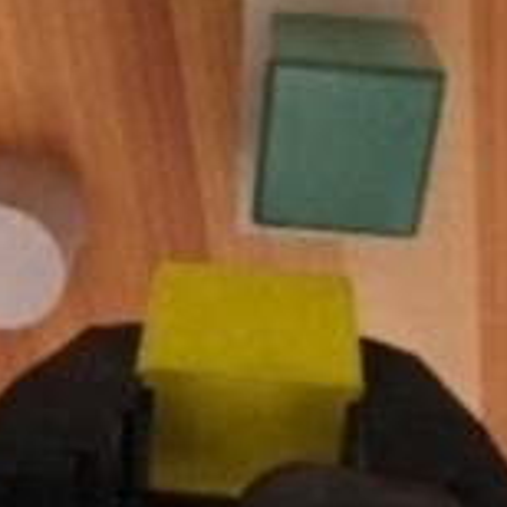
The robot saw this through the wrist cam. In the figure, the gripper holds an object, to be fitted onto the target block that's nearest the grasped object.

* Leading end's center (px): (247, 347)
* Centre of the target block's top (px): (345, 153)
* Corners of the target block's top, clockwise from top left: (266, 58), (450, 72), (418, 242), (249, 228)
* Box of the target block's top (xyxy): [249, 58, 450, 242]
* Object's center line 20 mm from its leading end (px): (243, 421)
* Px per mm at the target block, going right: 6.3
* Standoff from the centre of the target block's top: 25.5 mm
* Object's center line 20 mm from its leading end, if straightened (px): (242, 419)
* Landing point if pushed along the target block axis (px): (252, 273)

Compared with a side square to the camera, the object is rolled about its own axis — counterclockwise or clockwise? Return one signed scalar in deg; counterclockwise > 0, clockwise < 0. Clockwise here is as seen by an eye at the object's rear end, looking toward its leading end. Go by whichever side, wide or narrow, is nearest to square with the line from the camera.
-2

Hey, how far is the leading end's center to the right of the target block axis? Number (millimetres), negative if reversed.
-15.4

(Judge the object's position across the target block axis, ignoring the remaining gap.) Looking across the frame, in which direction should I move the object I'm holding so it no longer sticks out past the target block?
To the right.

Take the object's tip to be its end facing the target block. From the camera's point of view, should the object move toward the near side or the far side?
Toward the near side.

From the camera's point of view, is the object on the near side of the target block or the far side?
The far side.
